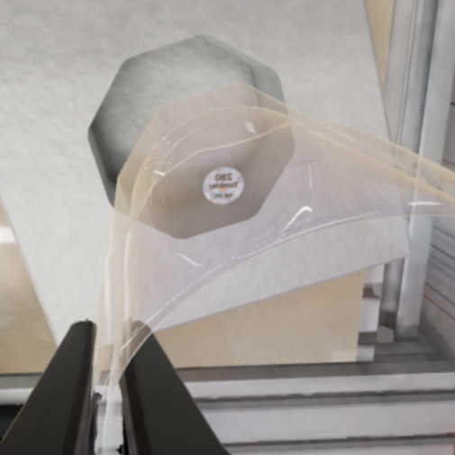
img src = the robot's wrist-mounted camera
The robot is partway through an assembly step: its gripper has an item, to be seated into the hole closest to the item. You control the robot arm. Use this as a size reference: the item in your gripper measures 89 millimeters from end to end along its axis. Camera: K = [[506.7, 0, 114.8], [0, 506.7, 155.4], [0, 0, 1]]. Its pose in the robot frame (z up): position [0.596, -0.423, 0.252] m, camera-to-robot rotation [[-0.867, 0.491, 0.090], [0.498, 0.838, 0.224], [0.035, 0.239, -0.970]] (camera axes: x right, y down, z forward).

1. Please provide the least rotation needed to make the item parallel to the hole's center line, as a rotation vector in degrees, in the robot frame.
[8, -4, 0]
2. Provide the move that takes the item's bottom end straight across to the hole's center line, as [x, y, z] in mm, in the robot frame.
[0.0, -6.9, 0.0]
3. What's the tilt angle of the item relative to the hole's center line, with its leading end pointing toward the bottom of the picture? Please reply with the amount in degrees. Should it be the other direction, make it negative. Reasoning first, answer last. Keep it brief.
Leading end at [220, 181]
50 mm back along its center line: [273, 280]
If it were straight, that would be at [275, 248]
The difference has a component of 34.4 px toward the bottom of the picture
At about 4.22 px/mm, that's 34.4 / 4.22 = 8.2 mm
Its tail end leans asin(8.2 / 50) = 9° that way, so its leading end points toward the top of the picture
=> -9
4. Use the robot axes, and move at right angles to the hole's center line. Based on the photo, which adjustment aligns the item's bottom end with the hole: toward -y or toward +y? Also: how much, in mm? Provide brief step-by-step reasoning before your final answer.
Move to the right ≈ -3.5 mm, along [-0.87, 0.50, 0.00]
Move toward the bottom of the picture ≈ -5.9 mm, along [0.50, 0.87, 0.00]
y: -3.5 × 0.5 + -5.9 × 0.87 = -6.9 mm
=> 6.9 mm -y
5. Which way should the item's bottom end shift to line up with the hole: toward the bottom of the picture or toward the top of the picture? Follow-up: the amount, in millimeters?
5.9 mm up
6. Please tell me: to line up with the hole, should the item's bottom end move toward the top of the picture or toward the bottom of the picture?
up
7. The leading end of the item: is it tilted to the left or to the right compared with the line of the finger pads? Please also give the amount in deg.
2 degrees left
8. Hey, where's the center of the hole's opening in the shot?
[192, 141]
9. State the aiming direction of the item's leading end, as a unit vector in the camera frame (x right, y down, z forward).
[-0.04, -0.39, 0.92]
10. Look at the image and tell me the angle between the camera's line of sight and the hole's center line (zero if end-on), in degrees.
16
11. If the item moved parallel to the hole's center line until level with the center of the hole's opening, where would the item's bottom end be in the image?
[201, 157]
